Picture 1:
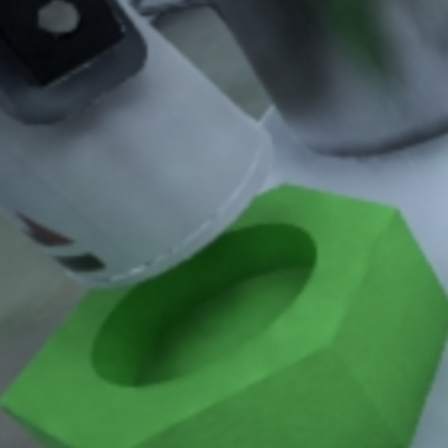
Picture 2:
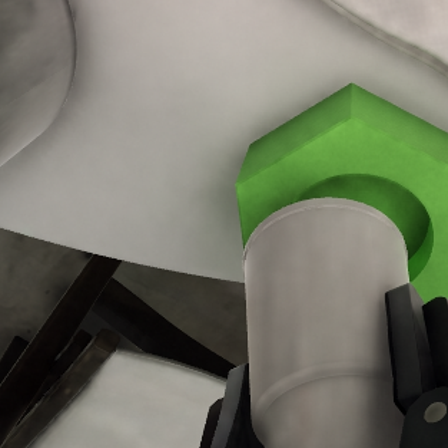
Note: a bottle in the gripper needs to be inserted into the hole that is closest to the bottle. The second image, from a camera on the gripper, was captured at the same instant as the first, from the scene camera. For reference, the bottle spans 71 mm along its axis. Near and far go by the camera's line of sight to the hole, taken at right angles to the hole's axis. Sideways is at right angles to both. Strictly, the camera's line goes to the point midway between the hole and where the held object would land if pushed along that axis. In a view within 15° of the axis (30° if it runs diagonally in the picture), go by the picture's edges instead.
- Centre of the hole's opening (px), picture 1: (206, 297)
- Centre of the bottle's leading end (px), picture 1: (174, 201)
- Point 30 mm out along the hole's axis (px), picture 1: (114, 178)
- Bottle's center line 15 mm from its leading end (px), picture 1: (118, 146)
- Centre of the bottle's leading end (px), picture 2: (325, 261)
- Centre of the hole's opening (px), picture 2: (356, 240)
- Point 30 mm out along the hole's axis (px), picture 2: (356, 297)
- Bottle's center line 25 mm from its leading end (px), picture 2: (330, 324)
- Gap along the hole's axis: 17.7 mm
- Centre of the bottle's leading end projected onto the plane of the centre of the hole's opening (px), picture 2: (327, 230)
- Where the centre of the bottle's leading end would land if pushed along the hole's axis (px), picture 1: (223, 267)

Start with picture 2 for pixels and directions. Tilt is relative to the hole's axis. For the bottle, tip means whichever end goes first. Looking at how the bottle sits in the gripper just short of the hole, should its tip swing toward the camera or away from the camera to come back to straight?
Its tip should swing 7° away from the camera.

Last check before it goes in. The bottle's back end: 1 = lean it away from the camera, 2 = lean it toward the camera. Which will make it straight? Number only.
2

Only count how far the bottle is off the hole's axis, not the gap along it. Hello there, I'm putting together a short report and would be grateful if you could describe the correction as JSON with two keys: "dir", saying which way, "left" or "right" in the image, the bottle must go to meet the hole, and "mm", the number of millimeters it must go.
{"dir": "right", "mm": 8.8}

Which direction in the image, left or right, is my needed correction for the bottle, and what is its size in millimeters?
Right, 8.8 mm

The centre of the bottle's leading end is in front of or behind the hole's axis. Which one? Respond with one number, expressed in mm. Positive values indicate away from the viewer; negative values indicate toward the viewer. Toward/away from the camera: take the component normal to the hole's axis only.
-3.3

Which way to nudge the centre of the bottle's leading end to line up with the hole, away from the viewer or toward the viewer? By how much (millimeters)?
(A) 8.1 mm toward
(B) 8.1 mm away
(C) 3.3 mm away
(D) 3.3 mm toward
C

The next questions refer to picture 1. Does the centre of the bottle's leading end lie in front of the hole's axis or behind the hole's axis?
Behind

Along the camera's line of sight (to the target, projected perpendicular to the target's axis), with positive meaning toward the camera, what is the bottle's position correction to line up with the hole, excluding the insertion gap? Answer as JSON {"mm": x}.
{"mm": 7.4}
